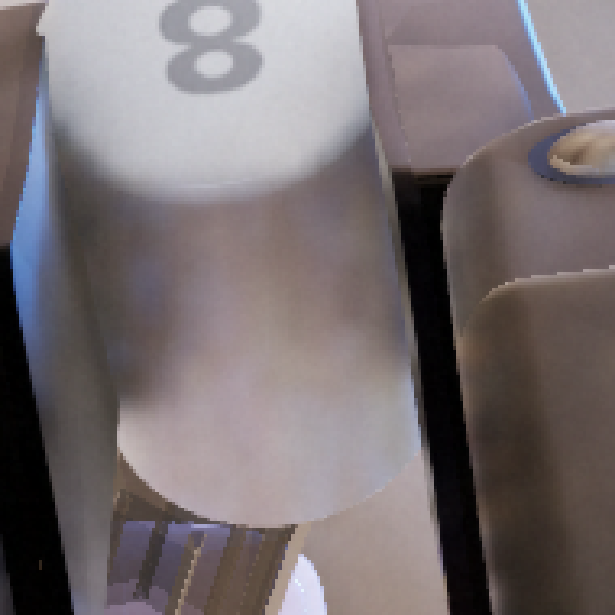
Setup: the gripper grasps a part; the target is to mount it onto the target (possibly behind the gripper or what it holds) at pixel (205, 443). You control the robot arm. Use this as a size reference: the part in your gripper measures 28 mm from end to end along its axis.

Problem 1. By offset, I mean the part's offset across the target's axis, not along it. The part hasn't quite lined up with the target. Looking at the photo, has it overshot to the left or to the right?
It has overshot to the right.
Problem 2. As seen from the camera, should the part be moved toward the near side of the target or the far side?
near
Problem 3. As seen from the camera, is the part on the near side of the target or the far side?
far
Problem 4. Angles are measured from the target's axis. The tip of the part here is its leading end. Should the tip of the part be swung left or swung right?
It should be swung left.
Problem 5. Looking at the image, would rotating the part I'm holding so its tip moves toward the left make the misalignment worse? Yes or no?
No
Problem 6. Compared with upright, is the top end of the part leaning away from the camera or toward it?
toward
